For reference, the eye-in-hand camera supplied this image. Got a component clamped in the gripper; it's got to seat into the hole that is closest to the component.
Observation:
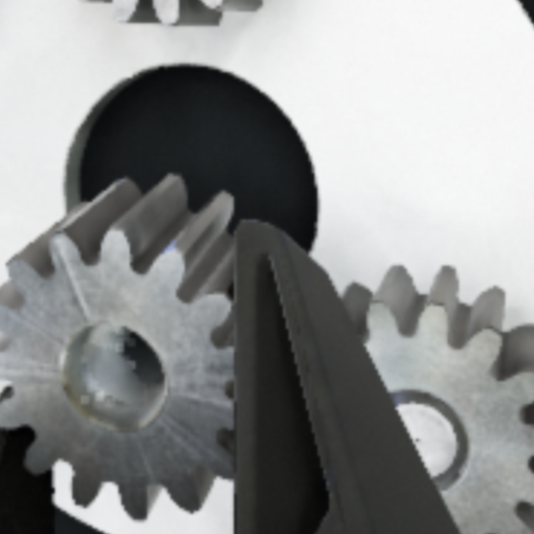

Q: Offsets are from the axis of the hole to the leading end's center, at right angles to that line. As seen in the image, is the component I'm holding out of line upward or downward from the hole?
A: downward

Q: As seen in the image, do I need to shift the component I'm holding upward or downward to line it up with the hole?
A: upward

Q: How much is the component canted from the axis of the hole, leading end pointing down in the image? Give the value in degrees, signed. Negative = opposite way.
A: -8

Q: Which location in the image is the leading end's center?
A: (170, 301)

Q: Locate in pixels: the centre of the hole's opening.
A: (184, 198)

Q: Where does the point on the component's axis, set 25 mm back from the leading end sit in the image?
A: (115, 373)

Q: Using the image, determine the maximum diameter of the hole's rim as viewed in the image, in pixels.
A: 271 px

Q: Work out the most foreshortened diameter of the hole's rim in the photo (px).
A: 249 px

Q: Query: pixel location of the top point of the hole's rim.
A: (184, 63)

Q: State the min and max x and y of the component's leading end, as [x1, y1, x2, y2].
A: [50, 174, 301, 426]

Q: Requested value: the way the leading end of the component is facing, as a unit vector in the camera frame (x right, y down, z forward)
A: [0.34, -0.15, 0.93]

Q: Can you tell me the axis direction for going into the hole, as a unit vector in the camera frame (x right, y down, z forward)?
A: [0.37, -0.02, 0.93]

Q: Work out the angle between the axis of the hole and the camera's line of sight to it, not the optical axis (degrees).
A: 21 deg

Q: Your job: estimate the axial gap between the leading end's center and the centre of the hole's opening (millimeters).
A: 26.5 mm

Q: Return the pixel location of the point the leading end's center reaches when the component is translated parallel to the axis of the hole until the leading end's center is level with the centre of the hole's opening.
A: (218, 264)
